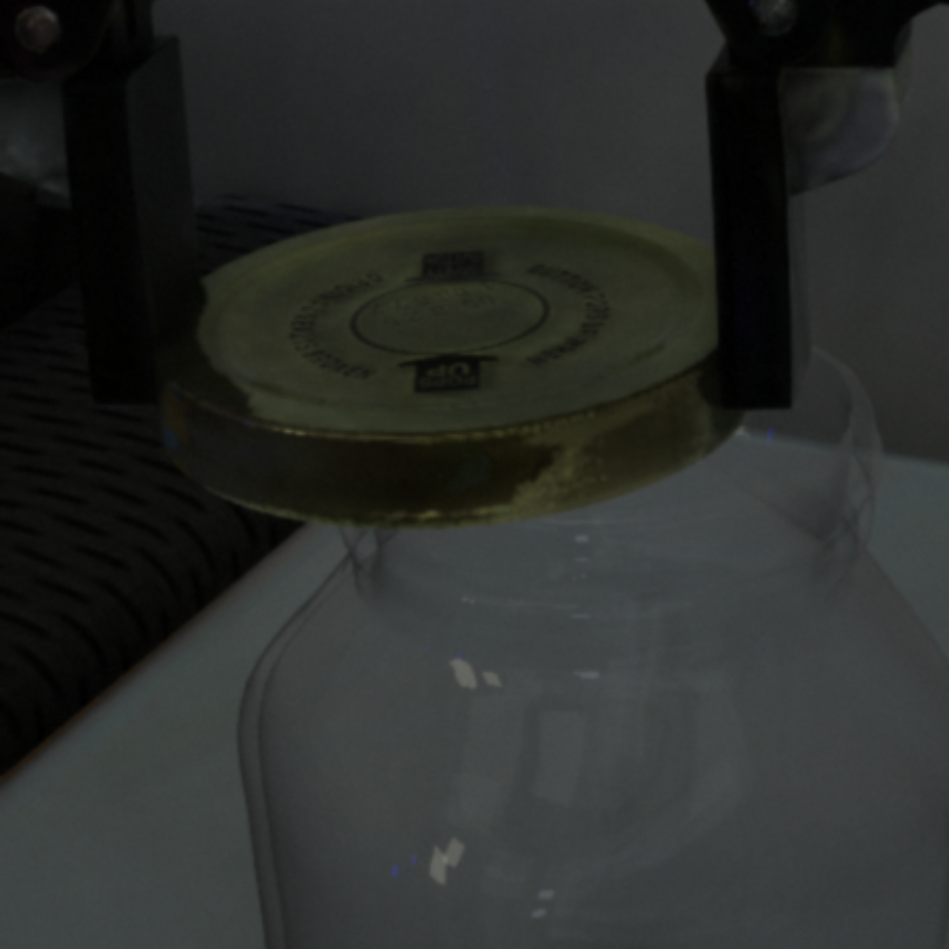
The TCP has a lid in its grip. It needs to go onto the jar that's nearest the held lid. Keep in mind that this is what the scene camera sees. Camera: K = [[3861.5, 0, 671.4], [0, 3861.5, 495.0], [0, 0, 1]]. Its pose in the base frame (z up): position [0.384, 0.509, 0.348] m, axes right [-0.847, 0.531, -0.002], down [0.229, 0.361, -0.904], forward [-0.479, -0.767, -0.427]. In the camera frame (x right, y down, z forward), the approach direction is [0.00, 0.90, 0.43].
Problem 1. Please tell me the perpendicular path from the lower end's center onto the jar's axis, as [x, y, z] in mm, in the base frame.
[-17.4, 1.5, 0.0]
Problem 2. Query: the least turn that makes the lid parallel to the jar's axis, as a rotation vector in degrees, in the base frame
[-2, -3, 0]
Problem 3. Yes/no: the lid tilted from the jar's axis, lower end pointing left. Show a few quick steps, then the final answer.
Lower end at (460, 401)
10 mm back along its center line: (452, 317)
If it were straight, that would be at (457, 317)
The difference has a component of 5.1 px left
At about 9.21 px/mm, that's 5.1 / 9.21 = 0.6 mm
Its rear end leans asin(0.6 / 10) = 3° that way, so its lower end points right
So: no
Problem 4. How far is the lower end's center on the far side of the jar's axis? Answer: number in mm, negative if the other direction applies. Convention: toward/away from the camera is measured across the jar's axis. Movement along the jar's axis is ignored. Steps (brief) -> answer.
Lower end at (460, 401), jar at (602, 402)
Gap along the axis ≈ 3.7 mm
Pushed straight on, it lands at (461, 432)
Its miss has a component of 27.0 px towards the camera
Scale that way ≈ 3.67 px/mm
Offset = 27.0 / 3.67 = 7.4 mm
So: -7.4
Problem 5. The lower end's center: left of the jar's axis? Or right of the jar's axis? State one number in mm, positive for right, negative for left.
-15.8
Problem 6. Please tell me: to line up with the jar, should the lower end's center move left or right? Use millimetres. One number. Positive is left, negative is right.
-15.8
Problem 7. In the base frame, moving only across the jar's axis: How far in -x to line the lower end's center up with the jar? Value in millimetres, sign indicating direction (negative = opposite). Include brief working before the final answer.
Move right ≈ 15.8 mm, along [-0.87, 0.50, 0.00]
Move away from the camera ≈ 7.3 mm, along [-0.50, -0.87, 0.00]
x: 15.8 × -0.87 + 7.3 × -0.5 = -17.4 mm
So: 17.4
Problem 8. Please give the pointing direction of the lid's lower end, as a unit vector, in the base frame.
[-0.04, 0.03, -1.00]
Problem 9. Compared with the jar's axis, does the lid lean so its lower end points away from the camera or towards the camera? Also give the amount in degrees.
0°
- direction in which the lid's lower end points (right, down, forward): [0.06, 0.90, 0.42]
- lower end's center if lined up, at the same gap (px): (602, 372)
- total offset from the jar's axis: 17.4 mm
